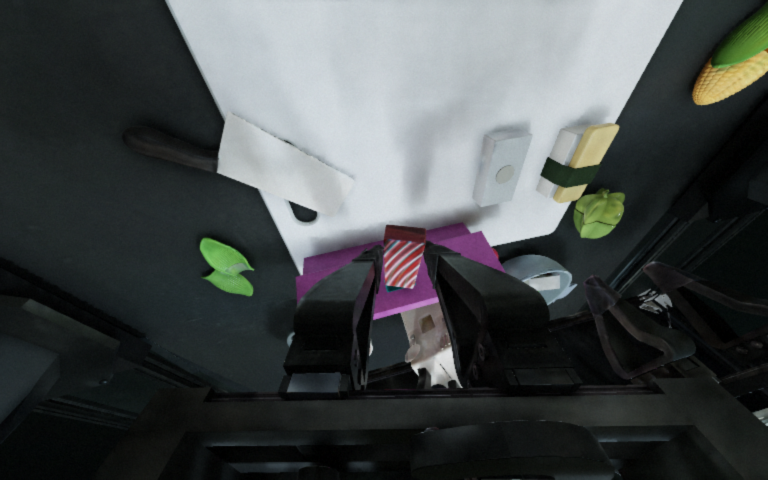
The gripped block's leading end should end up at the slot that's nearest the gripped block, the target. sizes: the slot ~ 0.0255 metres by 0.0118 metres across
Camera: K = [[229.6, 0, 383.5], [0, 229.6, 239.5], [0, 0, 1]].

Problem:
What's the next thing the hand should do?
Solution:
Turn the gripped block 22° anticlockwise, as seen from its rear end. Shift the gripped block 5.1 mm away from the viewer. Then slide it straight in.

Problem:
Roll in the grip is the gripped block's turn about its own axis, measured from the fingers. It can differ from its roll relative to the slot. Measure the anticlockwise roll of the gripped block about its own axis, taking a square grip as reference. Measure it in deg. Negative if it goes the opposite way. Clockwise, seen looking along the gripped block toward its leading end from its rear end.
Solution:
-9

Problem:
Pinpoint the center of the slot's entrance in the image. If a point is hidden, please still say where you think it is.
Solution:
(399, 282)

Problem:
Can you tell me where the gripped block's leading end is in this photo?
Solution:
(399, 281)

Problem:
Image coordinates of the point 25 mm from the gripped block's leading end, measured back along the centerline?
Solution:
(401, 269)

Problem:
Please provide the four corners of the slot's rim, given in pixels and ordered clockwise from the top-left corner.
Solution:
(385, 280), (410, 273), (414, 284), (388, 291)

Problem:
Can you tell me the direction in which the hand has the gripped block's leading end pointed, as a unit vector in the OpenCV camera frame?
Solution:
[0.01, 0.53, 0.85]

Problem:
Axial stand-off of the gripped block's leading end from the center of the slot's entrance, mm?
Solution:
Hard to tell from this far: probably 10 to 33 mm. A closer look would help.

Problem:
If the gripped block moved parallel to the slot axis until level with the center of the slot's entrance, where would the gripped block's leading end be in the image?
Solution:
(399, 287)

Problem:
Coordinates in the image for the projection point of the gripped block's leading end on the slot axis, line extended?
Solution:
(400, 275)
